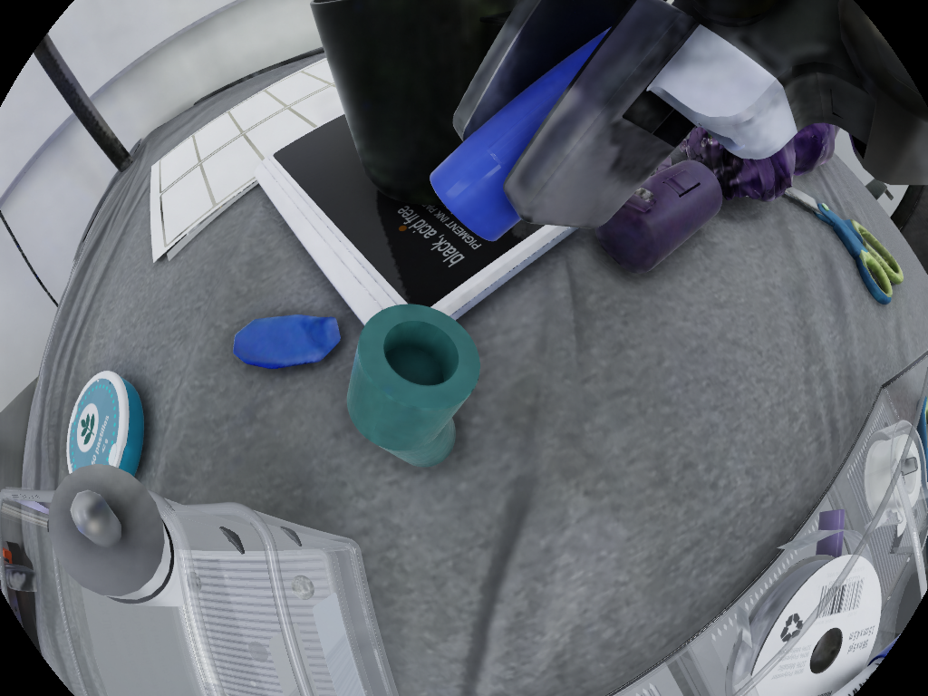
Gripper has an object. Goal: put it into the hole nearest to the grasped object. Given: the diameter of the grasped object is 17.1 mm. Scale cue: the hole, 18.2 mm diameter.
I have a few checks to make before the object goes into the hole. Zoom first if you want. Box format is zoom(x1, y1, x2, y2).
zoom(210, 40, 650, 480)
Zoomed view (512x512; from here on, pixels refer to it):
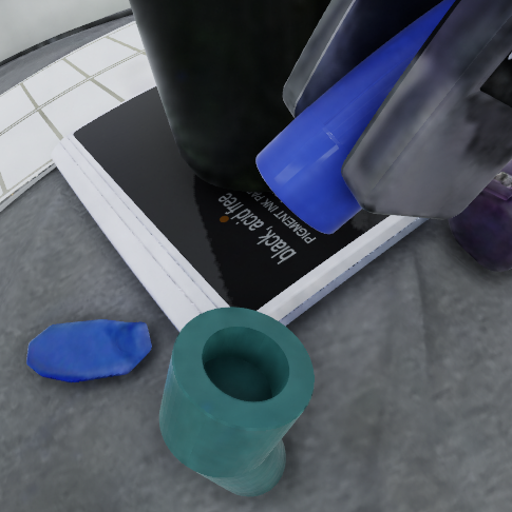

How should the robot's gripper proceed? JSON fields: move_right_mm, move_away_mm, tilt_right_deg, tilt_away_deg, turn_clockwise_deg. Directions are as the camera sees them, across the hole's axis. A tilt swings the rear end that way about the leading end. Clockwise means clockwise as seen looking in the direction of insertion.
{"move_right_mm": 4.6, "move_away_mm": -6.8, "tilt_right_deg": -21, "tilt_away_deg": -12, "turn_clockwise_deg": 0}

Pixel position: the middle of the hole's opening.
(246, 362)

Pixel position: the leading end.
(295, 193)

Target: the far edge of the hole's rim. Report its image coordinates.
(259, 331)

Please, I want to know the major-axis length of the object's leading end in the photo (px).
108 px

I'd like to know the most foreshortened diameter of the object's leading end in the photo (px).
29 px

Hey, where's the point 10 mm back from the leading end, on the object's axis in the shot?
(342, 151)

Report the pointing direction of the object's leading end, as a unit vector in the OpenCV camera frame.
[-0.70, 0.51, 0.50]

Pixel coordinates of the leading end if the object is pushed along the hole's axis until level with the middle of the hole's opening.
(236, 329)

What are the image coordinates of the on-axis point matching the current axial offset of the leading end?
(314, 226)

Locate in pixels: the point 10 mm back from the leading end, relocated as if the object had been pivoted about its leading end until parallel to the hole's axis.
(320, 140)

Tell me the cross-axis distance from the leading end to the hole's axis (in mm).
8.3 mm
